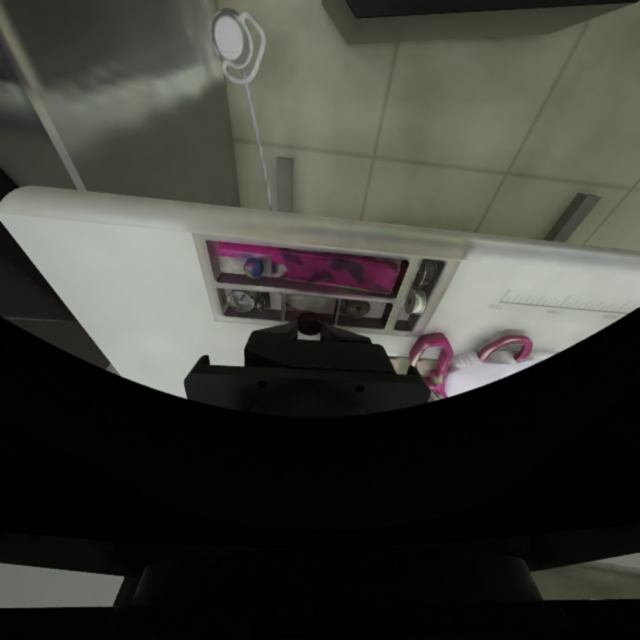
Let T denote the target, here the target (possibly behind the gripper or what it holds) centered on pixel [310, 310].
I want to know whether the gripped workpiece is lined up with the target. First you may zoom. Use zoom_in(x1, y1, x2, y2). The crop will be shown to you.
zoom_in(250, 260, 370, 380)
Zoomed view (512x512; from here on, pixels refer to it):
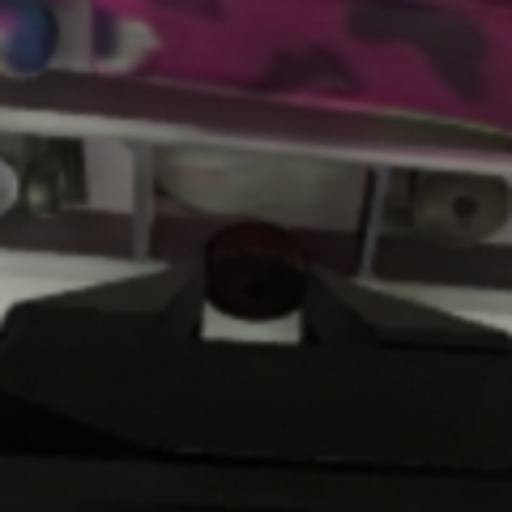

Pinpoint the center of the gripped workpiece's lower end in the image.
[257, 256]

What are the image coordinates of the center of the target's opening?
[257, 214]

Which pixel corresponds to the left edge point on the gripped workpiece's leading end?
[204, 253]

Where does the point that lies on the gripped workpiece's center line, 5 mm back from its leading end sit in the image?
[255, 275]

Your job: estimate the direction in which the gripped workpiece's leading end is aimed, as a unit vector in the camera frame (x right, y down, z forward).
[0.01, -0.73, 0.68]

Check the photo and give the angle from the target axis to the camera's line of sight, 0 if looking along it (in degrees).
39°

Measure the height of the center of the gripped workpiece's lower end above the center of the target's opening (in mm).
3.6 mm

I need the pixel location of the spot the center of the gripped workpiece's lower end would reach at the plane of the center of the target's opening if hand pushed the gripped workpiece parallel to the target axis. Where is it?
[257, 245]

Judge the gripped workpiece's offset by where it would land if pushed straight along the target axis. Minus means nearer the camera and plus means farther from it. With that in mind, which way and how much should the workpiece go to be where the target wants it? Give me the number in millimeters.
-7.7 mm

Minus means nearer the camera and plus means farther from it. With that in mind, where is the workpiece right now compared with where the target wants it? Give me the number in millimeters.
+7.7 mm

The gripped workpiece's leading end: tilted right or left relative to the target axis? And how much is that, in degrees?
0°

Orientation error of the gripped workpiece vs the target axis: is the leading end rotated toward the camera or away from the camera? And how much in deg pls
Toward, 6°

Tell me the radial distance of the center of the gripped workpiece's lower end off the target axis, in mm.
7.7 mm
